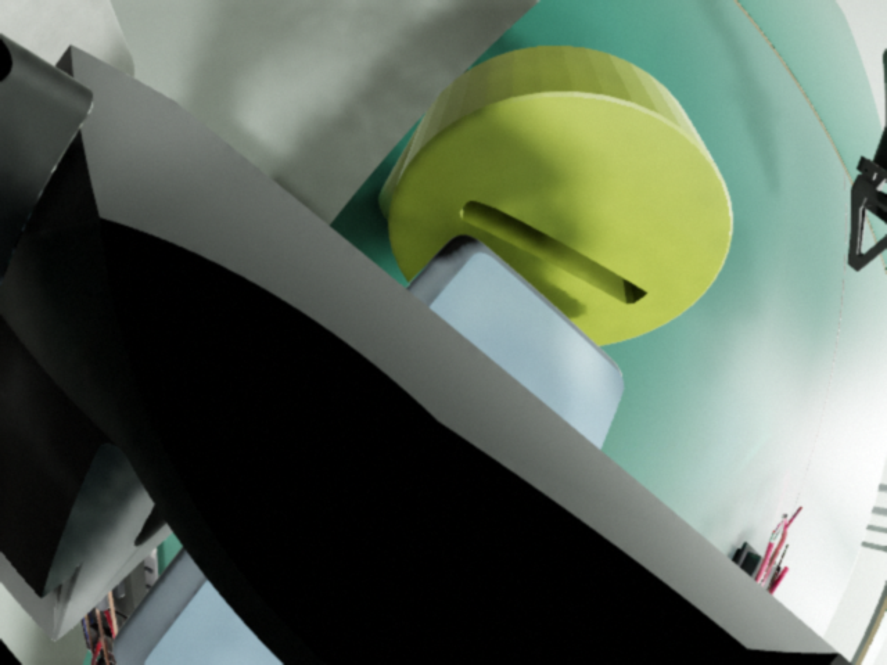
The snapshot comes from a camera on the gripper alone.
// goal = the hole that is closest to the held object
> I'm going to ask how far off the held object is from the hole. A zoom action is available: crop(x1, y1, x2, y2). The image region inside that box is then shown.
crop(370, 160, 770, 560)
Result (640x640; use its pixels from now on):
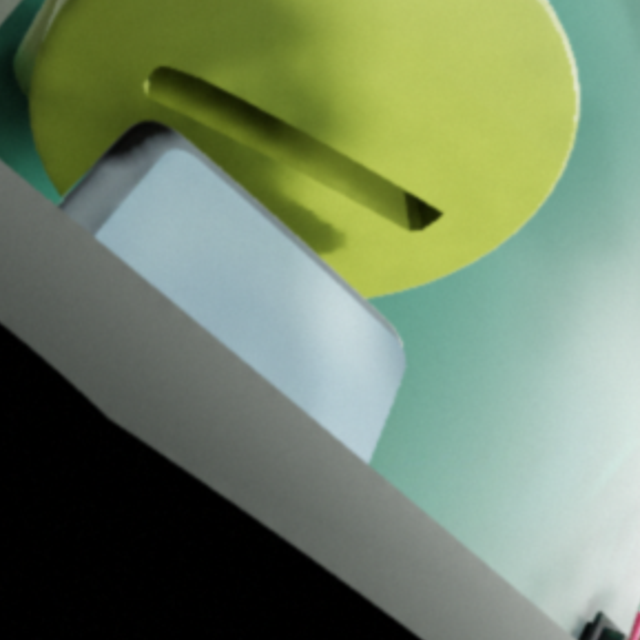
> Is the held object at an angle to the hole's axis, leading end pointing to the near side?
No
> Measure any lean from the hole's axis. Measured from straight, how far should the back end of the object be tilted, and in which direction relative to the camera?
10°, away from the camera
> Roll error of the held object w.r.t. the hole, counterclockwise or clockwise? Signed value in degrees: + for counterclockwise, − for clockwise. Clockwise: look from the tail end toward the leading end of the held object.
1
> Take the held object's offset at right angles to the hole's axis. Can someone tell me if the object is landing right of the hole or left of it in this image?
It's landing left of it.
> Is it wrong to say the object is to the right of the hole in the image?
Yes
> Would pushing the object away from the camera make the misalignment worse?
Yes
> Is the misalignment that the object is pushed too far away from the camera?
Yes
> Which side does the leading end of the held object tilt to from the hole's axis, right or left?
Right
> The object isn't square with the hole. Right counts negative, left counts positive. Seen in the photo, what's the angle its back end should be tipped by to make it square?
-21°
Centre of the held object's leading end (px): (281, 233)
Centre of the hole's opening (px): (307, 155)
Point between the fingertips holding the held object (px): (102, 521)
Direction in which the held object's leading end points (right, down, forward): [0.52, -0.67, 0.53]
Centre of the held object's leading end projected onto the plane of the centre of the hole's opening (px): (281, 172)
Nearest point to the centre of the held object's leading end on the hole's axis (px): (310, 217)
